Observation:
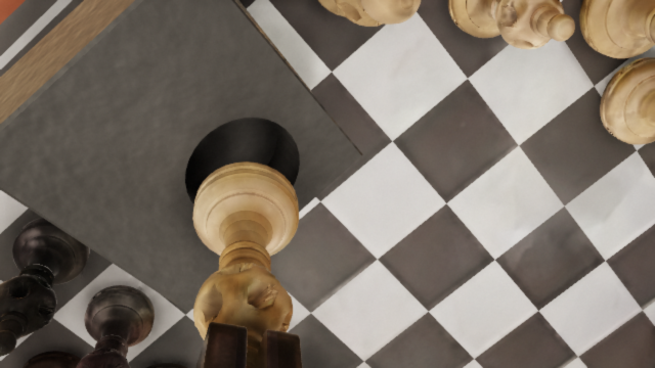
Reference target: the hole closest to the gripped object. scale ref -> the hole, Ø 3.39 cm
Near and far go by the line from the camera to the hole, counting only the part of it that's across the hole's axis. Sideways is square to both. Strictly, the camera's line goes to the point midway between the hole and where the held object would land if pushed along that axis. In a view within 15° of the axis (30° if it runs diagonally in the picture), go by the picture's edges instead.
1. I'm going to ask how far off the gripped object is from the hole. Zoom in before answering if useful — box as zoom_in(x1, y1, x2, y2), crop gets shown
zoom_in(90, 0, 420, 330)
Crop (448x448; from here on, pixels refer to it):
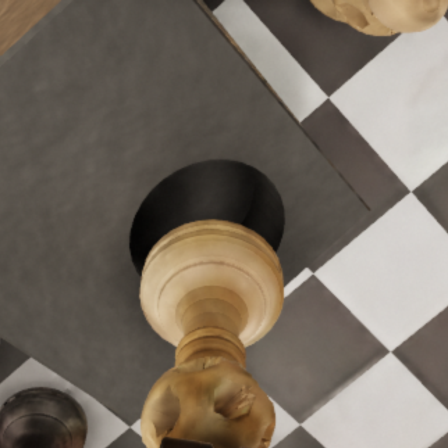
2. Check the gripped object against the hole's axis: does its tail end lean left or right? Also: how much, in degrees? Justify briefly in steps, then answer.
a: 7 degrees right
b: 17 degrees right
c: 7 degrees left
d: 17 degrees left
Leading end at [213, 278]
30 mm back along its center line: [209, 369]
If it were straight, that would be at [266, 364]
The difference has a component of 50.0 px left
At about 5.76 px/mm, that's 50.0 / 5.76 = 8.7 mm
Its tail end leans asin(8.7 / 30) = 17° that way, so its leading end points right
Final answer: d
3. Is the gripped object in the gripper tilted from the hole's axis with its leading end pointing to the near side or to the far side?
far side
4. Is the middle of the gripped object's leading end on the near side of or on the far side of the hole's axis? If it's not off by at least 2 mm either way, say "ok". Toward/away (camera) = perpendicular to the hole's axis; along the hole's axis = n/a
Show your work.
Leading end at [213, 278], hole at [209, 233]
Gap along the axis ≈ 9.1 mm
Pushed straight in, it lands at [199, 256]
Its miss has a component of 14.1 px to the far side
Scale that way ≈ 3.91 px/mm
Offset = 14.1 / 3.91 = 3.6 mm
Final answer: far side
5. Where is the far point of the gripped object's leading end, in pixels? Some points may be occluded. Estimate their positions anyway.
[242, 329]
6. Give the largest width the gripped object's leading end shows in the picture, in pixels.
139 px
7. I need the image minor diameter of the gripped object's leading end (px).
117 px
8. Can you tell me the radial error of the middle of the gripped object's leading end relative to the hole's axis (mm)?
5.7 mm
